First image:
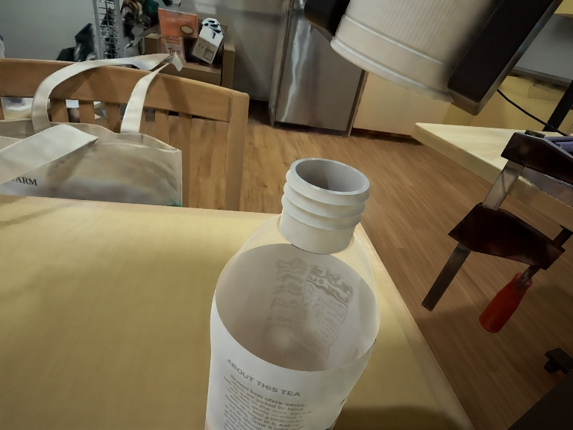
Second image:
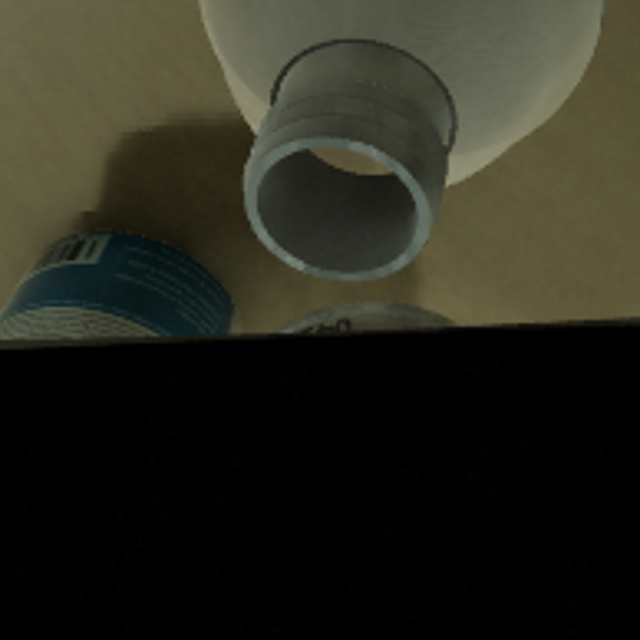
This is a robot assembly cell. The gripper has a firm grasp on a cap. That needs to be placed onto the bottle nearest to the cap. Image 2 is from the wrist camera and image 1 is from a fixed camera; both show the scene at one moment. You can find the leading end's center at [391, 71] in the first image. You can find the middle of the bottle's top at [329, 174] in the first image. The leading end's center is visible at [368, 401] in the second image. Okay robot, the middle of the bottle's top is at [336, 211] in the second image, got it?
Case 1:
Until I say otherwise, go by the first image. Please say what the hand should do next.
Tilt the cap's back end 11° to the left and 2° away from the viewer, pivoting on its leading end. Shift the cap 8.3 mm to the left and 5.0 mm away from the viewer. Then push it straight on.
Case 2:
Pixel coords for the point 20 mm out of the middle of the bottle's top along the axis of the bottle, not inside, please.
[346, 109]
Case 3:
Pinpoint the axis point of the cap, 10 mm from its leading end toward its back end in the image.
[414, 26]
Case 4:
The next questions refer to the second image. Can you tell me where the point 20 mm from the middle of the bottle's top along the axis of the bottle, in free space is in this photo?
[307, 314]
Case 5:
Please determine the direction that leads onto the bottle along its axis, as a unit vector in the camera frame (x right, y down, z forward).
[0.17, -0.56, 0.81]
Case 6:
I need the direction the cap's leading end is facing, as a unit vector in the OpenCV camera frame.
[-0.02, -0.54, 0.84]
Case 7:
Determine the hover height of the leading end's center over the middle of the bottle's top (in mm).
32.1 mm
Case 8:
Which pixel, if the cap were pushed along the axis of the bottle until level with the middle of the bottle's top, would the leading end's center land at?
[408, 226]
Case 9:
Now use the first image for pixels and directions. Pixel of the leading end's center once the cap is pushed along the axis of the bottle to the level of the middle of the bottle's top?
[355, 188]
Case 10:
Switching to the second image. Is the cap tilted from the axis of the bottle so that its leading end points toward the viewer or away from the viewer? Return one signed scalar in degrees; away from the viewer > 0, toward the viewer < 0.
4
